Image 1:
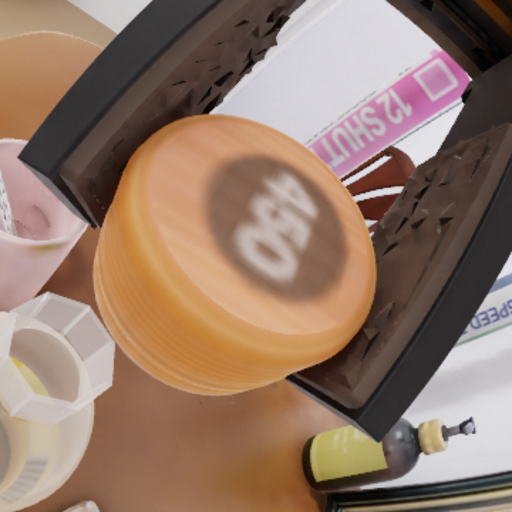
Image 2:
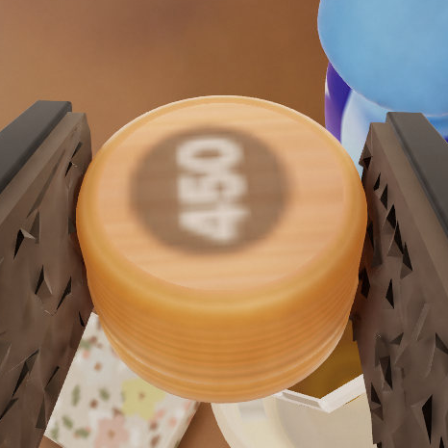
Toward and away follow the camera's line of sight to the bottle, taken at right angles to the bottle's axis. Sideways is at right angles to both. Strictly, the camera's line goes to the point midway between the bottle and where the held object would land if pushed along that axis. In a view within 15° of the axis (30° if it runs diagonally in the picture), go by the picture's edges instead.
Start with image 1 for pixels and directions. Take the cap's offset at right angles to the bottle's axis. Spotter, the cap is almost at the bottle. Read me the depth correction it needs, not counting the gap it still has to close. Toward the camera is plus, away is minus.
+1.6 mm

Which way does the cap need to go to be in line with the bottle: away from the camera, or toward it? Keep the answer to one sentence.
It needs to go toward the camera.

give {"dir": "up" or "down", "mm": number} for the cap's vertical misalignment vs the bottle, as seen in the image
{"dir": "down", "mm": 6.4}

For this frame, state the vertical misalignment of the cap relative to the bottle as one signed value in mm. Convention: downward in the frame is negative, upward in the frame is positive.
-6.4 mm

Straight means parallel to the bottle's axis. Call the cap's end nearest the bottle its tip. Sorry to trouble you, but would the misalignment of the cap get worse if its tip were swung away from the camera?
Yes

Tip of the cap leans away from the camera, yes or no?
Yes

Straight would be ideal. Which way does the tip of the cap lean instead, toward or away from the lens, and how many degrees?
Away from the lens, 21.5°
